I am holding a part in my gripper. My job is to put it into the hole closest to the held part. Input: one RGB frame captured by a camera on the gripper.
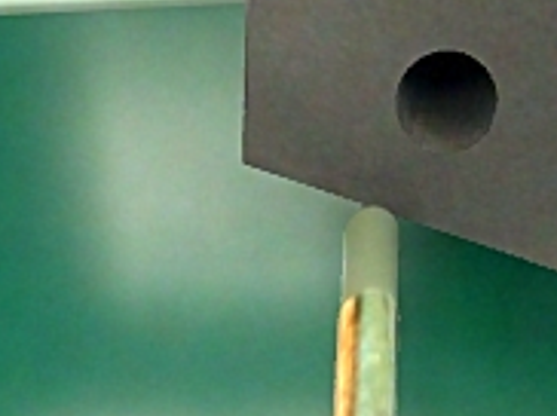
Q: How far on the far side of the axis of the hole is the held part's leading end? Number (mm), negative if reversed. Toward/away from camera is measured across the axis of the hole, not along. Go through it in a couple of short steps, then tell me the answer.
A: Leading end at [371, 226], hole at [445, 106]
Gap along the axis ≈ 7.0 mm
Pushed straight in, it lands at [381, 190]
Its miss has a component of 98.4 px away from the camera
Scale that way ≈ 5.53 px/mm
Offset = 98.4 / 5.53 = 17.8 mm
Answer: 17.8

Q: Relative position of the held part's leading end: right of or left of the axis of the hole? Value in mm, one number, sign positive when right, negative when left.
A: -6.7

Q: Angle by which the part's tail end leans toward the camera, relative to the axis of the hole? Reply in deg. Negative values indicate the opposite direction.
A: 6

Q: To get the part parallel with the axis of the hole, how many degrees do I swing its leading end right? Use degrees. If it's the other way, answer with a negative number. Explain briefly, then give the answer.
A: Leading end at [371, 226]
30 mm back along its center line: [366, 378]
If it were straight, that would be at [329, 383]
The difference has a component of 34.1 px right
At about 5.69 px/mm, that's 34.1 / 5.69 = 6.0 mm
Its tail end leans asin(6.0 / 30) = 12° that way, so its leading end points left
Answer: 12

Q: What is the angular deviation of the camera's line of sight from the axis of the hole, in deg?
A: 43°
